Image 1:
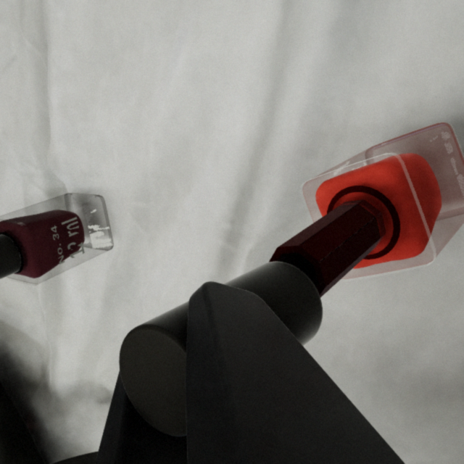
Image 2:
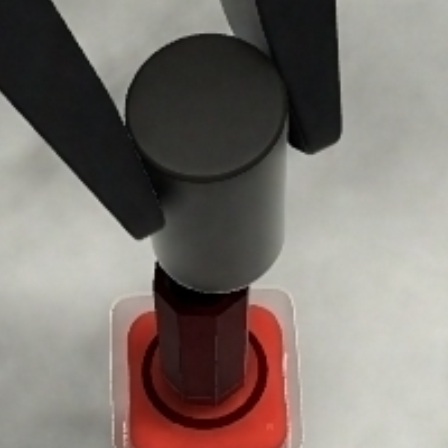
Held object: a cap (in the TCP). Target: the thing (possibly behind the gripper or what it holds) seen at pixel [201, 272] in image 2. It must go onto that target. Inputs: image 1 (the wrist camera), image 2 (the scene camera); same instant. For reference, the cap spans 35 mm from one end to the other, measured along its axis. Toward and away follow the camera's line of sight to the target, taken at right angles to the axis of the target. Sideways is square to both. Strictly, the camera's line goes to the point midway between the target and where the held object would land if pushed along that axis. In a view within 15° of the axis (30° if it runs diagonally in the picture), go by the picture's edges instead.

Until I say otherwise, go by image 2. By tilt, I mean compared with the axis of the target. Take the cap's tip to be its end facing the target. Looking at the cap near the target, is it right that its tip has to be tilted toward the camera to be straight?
Yes

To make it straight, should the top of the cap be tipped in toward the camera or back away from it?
It should be tipped 6 degrees back away from the camera.

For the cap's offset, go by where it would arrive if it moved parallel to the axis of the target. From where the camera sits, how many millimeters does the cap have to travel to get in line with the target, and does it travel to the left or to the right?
2.1 mm, to the left

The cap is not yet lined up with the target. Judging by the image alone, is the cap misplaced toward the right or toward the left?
Toward the right

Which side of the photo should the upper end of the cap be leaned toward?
The right.

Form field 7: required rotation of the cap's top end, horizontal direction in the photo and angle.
Right, 2°

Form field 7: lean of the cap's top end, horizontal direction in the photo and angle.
Left, 2°

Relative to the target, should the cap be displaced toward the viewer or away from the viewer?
Toward the viewer
